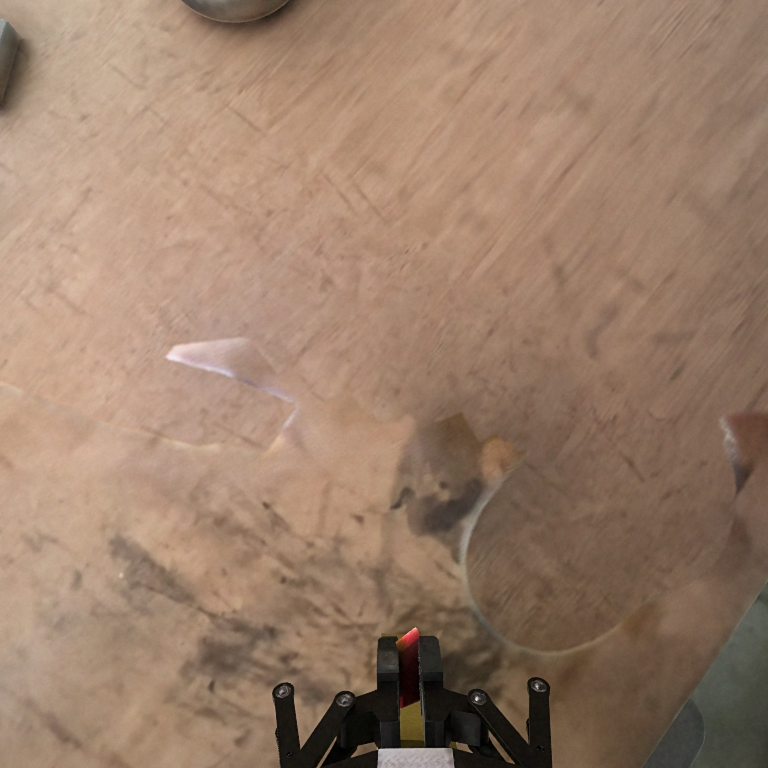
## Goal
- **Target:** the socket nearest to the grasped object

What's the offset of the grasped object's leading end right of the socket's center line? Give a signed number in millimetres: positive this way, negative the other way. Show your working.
Leading end at (408, 703), socket at (414, 748)
Gap along the axis ≈ 15.9 mm
Pushed straight in, it lands at (406, 748)
Its miss has a component of 7.7 px left
Scale that way ≈ 2.66 px/mm
Offset = 7.7 / 2.66 = 2.9 mm
Answer: -2.9
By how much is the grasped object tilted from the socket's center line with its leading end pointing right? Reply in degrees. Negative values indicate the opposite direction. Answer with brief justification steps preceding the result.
Leading end at (408, 703)
20 mm back along its center line: (407, 651)
If it were straight, that would be at (410, 647)
The difference has a component of 3.5 px left
At about 2.61 px/mm, that's 3.5 / 2.61 = 1.3 mm
Its rear end leans asin(1.3 / 20) = 4° that way, so its leading end points right
Answer: 4
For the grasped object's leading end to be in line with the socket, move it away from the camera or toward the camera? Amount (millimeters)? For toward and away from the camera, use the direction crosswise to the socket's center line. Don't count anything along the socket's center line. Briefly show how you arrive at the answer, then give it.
Leading end at (408, 703), socket at (414, 748)
Gap along the axis ≈ 15.9 mm
Pushed straight in, it lands at (406, 748)
Its miss has a component of 0.8 px toward the camera
Scale that way ≈ 1.79 px/mm
Offset = 0.8 / 1.79 = 0.4 mm
Answer: away, 0.4 mm
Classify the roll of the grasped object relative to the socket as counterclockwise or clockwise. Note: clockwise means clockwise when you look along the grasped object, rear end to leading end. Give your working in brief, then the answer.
Across its leading end, its midline runs from (398, 707) to (418, 699)
Matched to the socket, that would run from (397, 703) to (420, 703)
So it's rolled about 25° counterclockwise
Answer: counterclockwise
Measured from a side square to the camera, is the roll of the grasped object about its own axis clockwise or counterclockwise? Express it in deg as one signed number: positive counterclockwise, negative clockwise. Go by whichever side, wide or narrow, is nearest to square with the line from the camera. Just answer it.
28
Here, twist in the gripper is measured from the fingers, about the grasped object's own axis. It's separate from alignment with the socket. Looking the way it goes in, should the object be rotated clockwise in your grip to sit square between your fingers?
Yes
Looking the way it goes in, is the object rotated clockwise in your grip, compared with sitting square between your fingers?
No
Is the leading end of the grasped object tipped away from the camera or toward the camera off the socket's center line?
away
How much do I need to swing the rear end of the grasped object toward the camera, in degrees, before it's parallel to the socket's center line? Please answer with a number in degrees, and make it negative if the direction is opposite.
-8
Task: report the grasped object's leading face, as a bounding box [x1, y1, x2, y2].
[396, 696, 421, 711]
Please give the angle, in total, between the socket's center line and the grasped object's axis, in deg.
9 degrees
